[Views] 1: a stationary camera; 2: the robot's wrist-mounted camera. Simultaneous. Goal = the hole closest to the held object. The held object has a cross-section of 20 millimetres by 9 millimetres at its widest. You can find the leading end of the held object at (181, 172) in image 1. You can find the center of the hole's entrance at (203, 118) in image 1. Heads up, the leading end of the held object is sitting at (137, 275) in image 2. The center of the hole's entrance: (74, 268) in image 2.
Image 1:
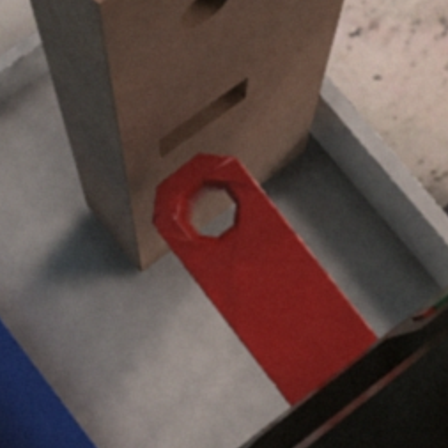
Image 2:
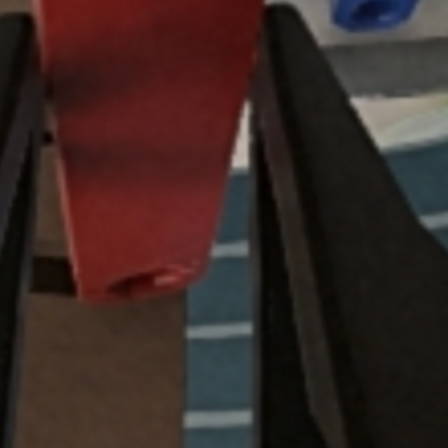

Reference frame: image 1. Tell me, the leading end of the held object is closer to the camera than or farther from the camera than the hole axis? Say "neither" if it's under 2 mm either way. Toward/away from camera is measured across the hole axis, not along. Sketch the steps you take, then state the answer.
Image 1: leading end at (181, 172), hole at (203, 118)
Image 2: leading end at (137, 275), hole at (74, 268)
Let g be the gap along the axis, d the offset away from image 1's camera, and s the offset to the right in image 1
s ≈ -9.9 mm
In image 1 it looks 5.3 mm out along the axis: 0.96 g + 0.28 d + 0.01 s = 5.3
In image 2 it looks -3.5 mm out along the axis: 0.27 g + 0.96 d + 0.06 s = -3.5
Solving: g = 7.1 mm, d = -5.0 mm
So: closer

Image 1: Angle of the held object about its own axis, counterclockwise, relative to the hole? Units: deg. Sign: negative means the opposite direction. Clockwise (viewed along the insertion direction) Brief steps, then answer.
Across its leading end, its midline runs from (155, 193) to (208, 151)
Matched to the hole, that would run from (154, 192) to (209, 153)
So it's rolled about 15° counterclockwise
So: 15

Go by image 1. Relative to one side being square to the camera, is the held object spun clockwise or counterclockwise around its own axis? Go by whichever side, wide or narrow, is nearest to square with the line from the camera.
counterclockwise

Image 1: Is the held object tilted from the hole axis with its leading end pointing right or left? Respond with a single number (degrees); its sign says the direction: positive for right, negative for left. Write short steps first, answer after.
Leading end at (181, 172)
30 mm back along its center line: (277, 297)
If it were straight, that would be at (280, 294)
The difference has a component of 4.1 px left
At about 5.38 px/mm, that's 4.1 / 5.38 = 0.8 mm
Its tail end leans asin(0.8 / 30) = 2° that way, so its leading end points right
So: 2

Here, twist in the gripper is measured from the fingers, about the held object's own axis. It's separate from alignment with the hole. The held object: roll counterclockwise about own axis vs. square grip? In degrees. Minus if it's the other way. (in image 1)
15

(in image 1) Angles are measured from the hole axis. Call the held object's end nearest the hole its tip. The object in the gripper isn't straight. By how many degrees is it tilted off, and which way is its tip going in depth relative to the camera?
2°, tip toward the camera

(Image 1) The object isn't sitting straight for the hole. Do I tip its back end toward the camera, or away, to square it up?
Toward
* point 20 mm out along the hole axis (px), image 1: (267, 195)
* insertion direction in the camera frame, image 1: [-0.63, -0.76, 0.19]
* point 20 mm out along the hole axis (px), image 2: (66, 236)
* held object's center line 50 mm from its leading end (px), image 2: (141, 164)
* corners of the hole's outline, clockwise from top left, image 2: (14, 237), (139, 243), (137, 298), (8, 291)
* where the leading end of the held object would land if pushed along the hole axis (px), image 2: (137, 285)
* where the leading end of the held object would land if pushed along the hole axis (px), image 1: (159, 145)
